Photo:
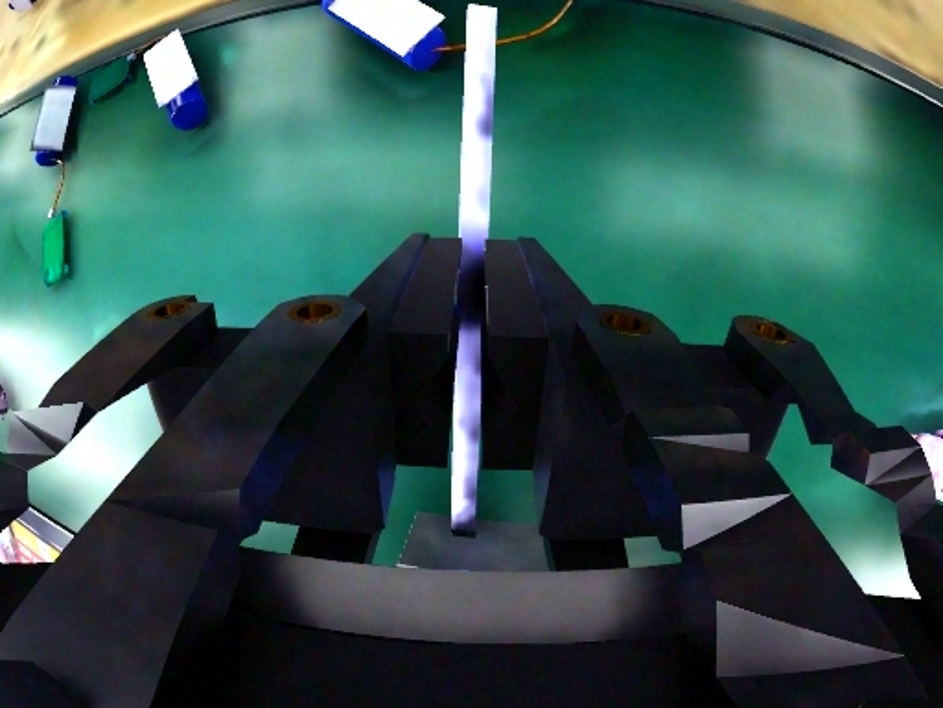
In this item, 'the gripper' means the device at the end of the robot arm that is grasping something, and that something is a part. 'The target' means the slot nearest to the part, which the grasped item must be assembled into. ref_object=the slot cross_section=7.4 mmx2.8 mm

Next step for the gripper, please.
Tilt the part's tail end 4° closer to the camera, pivoting on its leading end. Twist it 22° clockwise, as seen from its tail end. Then slide it straight in.

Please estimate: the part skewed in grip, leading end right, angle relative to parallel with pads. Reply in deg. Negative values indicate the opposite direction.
0

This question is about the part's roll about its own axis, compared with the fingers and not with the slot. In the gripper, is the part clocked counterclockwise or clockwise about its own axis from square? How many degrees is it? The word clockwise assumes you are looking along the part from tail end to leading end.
Hard to tell from this view: somewhere between 7° clockwise and 22° counterclockwise. A closer look or another angle would help.
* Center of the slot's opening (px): (463, 533)
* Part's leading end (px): (463, 526)
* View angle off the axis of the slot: 46°
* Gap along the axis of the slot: 2.7 mm
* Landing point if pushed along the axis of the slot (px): (462, 533)
